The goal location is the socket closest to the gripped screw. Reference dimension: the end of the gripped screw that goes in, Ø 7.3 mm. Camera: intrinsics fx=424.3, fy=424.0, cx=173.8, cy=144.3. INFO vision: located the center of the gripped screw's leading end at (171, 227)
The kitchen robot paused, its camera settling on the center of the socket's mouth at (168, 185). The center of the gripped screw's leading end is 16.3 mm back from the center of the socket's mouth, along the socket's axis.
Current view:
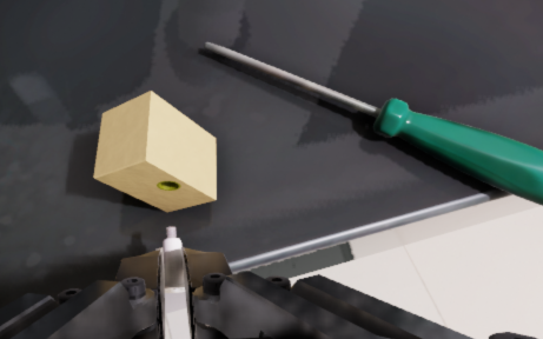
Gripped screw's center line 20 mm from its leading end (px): (174, 280)
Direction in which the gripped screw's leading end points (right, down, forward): [-0.06, -0.87, 0.49]
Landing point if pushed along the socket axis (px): (172, 188)
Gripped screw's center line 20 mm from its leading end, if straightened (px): (168, 280)
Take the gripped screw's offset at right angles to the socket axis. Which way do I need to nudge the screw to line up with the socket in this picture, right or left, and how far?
Left, 1.6 mm
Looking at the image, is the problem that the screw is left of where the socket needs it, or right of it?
It's right of it.
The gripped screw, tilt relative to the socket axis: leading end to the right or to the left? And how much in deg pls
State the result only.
Left, 5°
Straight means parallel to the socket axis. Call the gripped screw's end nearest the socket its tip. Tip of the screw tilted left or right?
Left
